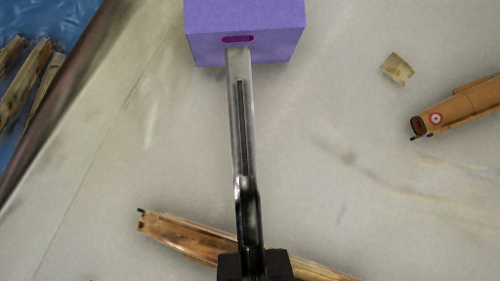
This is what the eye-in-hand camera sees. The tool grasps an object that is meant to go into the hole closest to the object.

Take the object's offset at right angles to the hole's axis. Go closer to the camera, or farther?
Farther.
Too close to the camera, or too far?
Too close.
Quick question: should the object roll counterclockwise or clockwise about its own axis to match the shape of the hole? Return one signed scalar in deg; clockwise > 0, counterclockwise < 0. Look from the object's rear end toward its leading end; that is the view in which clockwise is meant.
0
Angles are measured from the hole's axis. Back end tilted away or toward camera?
away
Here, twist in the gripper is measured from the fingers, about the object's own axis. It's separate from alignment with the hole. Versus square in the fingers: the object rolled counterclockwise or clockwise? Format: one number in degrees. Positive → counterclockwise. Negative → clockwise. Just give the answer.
0
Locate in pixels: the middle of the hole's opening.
(237, 39)
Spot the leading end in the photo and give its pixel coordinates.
(237, 48)
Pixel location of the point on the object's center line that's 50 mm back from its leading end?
(245, 175)
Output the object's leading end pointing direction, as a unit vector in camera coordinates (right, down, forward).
[-0.07, -1.00, 0.03]
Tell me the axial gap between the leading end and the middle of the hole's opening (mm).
4.4 mm
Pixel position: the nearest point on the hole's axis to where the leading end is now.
(238, 49)
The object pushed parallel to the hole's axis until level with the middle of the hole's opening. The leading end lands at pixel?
(236, 37)
